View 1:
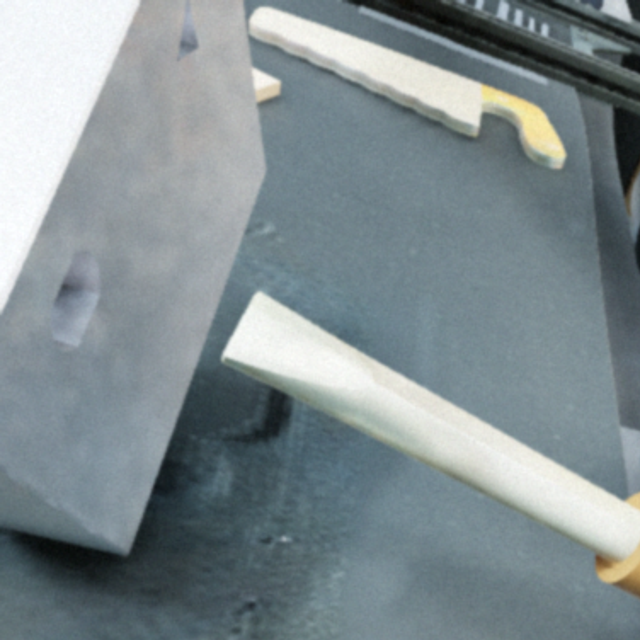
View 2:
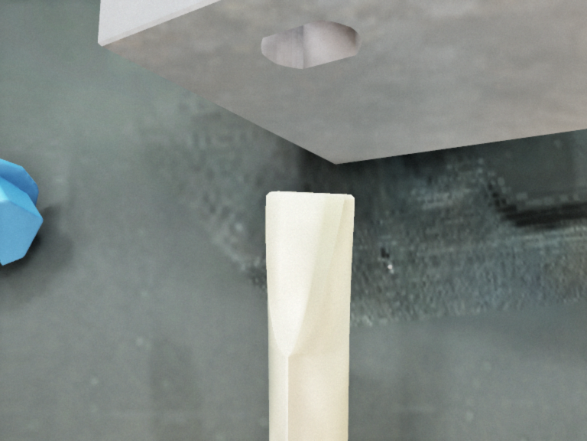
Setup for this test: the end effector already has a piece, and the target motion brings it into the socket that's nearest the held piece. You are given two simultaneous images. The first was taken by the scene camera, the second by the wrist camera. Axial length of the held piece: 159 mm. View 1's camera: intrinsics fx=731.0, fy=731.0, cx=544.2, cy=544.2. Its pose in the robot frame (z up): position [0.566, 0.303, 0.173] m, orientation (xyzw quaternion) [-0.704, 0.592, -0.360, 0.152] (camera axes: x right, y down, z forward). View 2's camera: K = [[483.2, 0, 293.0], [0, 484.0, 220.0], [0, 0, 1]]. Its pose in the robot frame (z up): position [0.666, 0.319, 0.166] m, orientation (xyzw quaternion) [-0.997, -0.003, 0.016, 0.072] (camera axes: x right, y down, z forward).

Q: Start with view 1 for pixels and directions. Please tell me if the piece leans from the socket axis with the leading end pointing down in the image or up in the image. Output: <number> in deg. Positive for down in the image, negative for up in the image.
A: -13
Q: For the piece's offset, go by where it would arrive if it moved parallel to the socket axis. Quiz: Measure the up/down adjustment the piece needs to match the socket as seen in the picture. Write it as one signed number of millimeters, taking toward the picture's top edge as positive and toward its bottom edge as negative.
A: -3.6 mm
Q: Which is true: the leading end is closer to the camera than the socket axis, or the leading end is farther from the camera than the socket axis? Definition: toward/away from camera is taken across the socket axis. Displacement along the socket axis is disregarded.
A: closer
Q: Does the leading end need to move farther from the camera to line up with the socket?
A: yes
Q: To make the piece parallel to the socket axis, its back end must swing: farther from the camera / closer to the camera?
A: closer
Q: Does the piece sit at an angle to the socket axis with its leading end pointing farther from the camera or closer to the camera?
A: closer
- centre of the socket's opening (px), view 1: x=76, y=301
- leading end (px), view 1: x=238, y=325
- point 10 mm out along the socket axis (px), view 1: x=147, y=322
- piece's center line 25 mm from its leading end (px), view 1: x=386, y=406
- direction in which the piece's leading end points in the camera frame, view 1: [-0.82, -0.42, -0.40]
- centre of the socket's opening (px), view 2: x=310, y=46
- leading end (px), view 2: x=309, y=193
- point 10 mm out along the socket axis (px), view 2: x=310, y=110
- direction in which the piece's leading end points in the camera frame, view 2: [0.00, -0.99, -0.13]
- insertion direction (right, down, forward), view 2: [0.01, -0.99, 0.14]
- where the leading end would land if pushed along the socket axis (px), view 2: x=309, y=30
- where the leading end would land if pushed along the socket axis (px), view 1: x=72, y=275
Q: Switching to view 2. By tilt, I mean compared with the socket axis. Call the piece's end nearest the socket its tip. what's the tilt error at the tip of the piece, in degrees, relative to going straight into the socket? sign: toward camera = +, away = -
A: +16°
